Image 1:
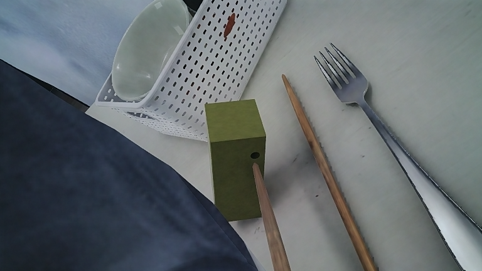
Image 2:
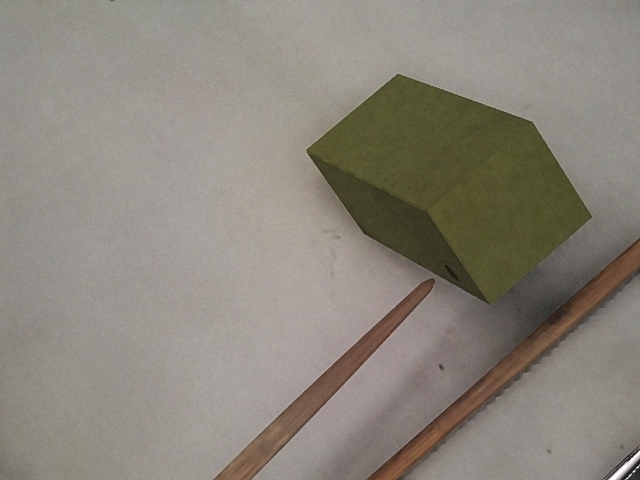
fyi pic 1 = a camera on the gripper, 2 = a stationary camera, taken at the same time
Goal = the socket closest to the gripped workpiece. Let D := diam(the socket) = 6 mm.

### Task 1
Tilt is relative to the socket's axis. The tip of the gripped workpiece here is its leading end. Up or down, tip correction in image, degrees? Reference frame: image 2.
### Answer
Down 4°
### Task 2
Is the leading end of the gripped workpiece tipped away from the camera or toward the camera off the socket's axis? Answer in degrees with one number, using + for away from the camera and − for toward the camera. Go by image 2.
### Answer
12
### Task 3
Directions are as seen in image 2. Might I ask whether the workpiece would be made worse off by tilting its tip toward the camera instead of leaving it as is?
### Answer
No
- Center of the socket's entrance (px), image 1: (255, 155)
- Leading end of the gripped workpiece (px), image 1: (254, 163)
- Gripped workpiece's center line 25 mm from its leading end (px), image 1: (261, 188)
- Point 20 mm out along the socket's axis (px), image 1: (261, 178)
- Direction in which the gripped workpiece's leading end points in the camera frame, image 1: [-0.11, -0.50, 0.86]
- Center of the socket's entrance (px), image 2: (452, 273)
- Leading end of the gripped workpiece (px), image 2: (433, 279)
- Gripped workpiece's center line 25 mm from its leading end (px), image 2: (374, 338)
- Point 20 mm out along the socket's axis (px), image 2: (398, 319)
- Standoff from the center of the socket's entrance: 5.0 mm
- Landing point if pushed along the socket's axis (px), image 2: (446, 268)
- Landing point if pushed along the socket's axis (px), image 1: (253, 157)
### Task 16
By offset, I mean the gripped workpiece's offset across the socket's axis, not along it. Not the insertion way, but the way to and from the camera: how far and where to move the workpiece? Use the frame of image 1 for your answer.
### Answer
1.8 mm closer to the camera
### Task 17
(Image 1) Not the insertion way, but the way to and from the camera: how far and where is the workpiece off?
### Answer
1.8 mm too far from the camera
